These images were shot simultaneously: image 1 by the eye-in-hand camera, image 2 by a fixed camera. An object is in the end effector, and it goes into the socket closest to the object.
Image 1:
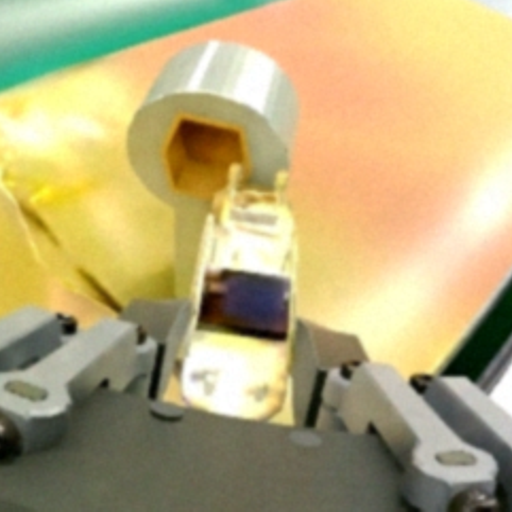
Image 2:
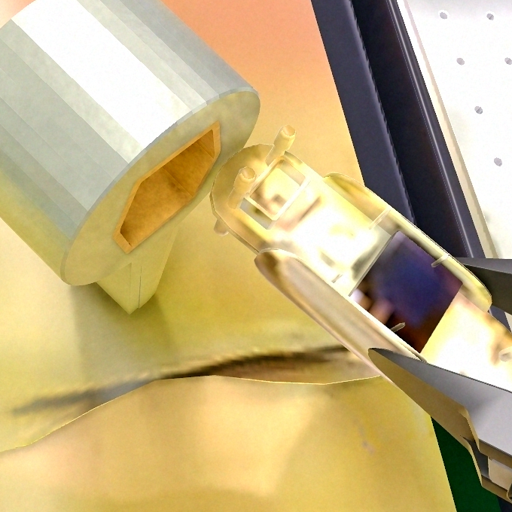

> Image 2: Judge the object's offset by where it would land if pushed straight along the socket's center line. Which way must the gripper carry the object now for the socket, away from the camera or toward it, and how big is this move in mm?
Toward the camera, 14 mm.
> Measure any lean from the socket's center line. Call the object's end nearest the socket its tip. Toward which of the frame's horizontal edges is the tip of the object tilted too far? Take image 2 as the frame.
Toward the bottom edge
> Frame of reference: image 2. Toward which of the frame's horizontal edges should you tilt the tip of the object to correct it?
Toward the top edge
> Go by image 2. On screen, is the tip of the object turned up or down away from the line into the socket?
down
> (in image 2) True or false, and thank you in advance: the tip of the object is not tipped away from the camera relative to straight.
True
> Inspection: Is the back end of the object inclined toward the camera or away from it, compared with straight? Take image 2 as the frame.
The back end is inclined 4° away from the camera.
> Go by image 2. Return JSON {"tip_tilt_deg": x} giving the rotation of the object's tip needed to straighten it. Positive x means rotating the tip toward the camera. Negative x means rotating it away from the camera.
{"tip_tilt_deg": -4}
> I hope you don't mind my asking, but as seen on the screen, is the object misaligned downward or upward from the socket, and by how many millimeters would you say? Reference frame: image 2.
Upward, 15 mm
